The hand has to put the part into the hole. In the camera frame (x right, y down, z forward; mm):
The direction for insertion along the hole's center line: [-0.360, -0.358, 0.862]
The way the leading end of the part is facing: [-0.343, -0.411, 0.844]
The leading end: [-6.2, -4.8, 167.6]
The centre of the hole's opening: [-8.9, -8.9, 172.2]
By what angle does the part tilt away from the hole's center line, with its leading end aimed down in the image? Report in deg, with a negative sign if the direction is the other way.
-3.2

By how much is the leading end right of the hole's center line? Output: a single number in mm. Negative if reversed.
0.4

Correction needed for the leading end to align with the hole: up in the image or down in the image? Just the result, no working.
up

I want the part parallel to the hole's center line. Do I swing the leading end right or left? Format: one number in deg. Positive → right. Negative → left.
-1.0
